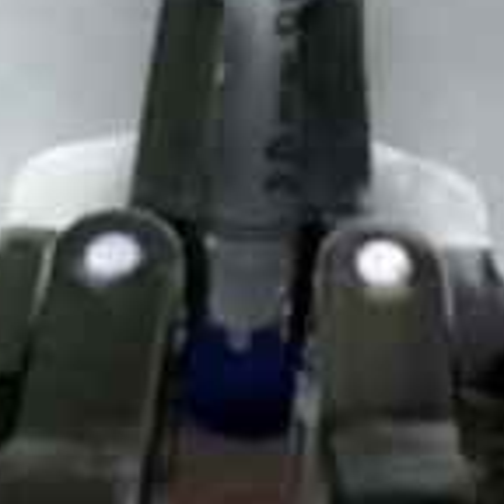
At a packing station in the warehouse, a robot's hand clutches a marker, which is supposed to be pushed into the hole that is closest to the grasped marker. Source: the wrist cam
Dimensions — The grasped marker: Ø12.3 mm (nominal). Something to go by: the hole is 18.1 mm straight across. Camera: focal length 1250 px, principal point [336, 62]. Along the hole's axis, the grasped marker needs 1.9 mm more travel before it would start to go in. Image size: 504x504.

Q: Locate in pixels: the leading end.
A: [239, 349]
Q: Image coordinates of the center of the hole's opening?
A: [247, 380]
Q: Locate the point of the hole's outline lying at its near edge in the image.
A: [242, 438]
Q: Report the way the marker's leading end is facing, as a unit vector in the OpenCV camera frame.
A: [-0.09, 0.91, 0.40]
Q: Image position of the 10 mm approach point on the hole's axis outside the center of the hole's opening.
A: [253, 325]
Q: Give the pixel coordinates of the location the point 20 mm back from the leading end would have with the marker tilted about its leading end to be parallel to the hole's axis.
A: [249, 234]
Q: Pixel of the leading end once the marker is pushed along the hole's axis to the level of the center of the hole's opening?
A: [238, 359]
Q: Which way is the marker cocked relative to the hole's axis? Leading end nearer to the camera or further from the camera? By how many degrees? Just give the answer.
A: 11° nearer
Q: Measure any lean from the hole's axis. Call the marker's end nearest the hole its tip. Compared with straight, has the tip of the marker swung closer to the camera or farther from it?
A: closer
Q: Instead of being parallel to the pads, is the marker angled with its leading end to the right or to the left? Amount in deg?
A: 0°
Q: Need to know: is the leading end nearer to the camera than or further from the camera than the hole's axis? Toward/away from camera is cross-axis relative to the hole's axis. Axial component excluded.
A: further
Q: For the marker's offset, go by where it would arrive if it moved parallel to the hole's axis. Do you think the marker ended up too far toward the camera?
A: No
